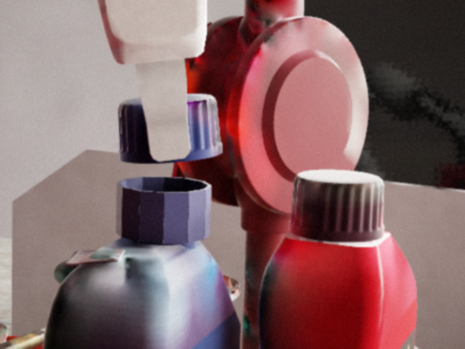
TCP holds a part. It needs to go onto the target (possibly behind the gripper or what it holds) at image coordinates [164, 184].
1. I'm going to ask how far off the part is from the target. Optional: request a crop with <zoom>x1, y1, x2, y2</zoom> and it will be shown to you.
<zoom>70, 70, 250, 250</zoom>
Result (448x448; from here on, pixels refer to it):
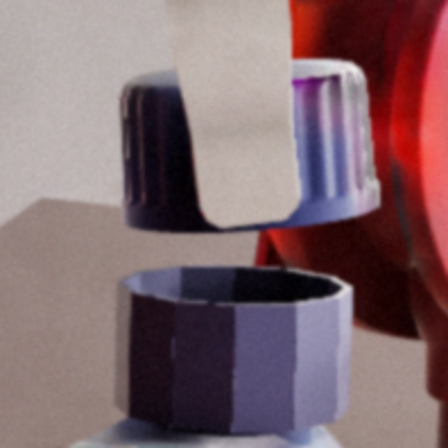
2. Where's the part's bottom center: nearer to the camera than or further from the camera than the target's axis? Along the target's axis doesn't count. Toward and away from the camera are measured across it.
further
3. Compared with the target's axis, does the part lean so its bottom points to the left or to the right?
right
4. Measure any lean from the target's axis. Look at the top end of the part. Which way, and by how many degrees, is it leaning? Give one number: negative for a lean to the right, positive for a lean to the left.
+6°
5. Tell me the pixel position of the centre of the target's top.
[235, 284]
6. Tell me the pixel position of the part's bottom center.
[251, 212]
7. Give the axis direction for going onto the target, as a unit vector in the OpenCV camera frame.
[-0.04, 0.99, 0.16]
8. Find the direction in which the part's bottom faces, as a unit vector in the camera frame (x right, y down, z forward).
[0.06, 0.98, 0.16]
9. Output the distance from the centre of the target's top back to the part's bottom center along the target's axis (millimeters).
10.2
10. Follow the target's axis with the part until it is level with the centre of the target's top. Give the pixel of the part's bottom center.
[250, 265]
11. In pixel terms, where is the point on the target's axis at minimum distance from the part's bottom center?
[236, 229]
